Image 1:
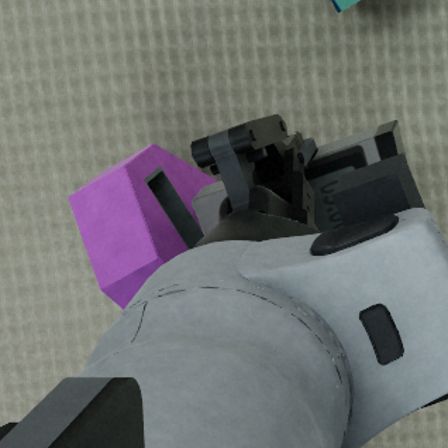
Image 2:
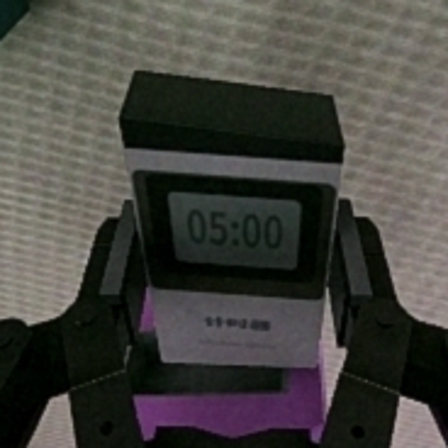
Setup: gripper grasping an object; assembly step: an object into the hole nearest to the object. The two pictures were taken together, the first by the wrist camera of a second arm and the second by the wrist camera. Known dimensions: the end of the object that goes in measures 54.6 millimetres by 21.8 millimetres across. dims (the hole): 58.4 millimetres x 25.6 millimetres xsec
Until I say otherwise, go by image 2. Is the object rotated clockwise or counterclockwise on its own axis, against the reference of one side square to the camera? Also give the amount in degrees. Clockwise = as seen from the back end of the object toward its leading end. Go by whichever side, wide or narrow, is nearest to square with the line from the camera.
1° counterclockwise
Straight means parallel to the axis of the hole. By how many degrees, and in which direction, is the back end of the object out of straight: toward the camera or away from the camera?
6°, toward the camera
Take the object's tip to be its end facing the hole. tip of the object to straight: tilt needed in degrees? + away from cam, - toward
-6°
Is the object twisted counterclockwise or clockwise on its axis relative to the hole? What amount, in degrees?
2° counterclockwise
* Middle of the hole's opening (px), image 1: (187, 227)
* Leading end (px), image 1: (215, 243)
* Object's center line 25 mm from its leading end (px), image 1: (263, 229)
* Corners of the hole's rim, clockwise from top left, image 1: (146, 183), (162, 170), (225, 268), (212, 285)
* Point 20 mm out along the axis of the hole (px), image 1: (222, 207)
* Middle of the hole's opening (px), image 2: (202, 359)
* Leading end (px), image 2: (239, 337)
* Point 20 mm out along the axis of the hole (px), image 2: (189, 325)
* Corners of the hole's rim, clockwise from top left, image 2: (134, 332), (281, 325), (282, 390), (119, 395)
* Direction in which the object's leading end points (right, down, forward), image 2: [0.00, 0.80, 0.60]
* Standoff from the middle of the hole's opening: 6.0 mm
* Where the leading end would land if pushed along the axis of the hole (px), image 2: (242, 347)
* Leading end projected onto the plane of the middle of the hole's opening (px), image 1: (205, 249)
